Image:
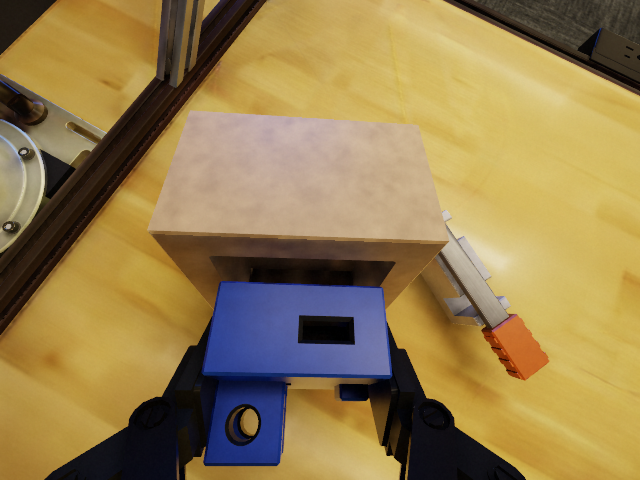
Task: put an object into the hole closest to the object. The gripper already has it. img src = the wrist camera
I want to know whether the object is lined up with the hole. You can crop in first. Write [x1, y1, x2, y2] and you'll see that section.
[60, 110, 430, 480]
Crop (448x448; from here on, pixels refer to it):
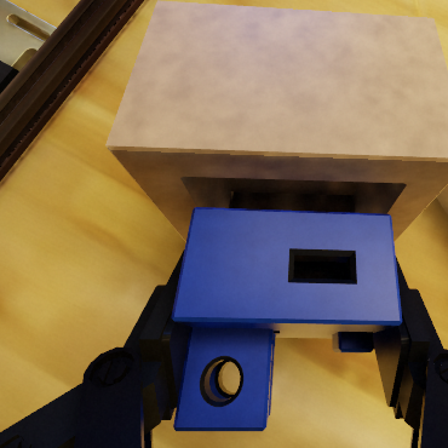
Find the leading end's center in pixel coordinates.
(292,244)
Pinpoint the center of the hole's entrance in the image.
(293,227)
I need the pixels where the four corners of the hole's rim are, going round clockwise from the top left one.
(179,176), (407,183), (357,255), (223,253)
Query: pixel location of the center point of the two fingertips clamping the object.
(290,273)
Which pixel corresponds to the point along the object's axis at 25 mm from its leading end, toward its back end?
(289,311)
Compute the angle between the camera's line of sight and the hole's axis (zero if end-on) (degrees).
71°
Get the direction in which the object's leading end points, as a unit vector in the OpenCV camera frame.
[0.01, -0.86, 0.50]
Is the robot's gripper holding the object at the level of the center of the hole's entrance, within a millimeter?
No
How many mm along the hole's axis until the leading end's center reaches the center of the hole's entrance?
5 mm
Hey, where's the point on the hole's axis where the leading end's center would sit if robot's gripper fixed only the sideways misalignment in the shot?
(292,238)
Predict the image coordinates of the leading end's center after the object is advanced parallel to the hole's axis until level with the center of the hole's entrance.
(292,234)
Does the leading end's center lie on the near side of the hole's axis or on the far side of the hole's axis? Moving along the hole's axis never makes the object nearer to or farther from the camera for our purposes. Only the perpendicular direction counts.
Far side
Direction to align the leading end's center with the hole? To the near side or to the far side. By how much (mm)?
Near side, 9 mm
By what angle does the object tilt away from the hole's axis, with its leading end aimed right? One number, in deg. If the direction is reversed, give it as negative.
+1
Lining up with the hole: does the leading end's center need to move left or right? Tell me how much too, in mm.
0 mm
